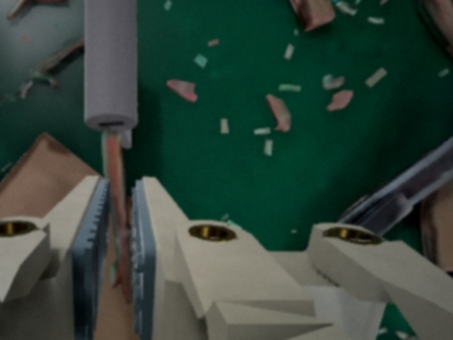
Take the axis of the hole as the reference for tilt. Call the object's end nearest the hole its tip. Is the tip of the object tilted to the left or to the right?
The tip is tilted to the left.
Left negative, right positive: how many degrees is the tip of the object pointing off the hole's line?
-6°
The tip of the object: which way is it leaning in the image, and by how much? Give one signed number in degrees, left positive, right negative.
6°
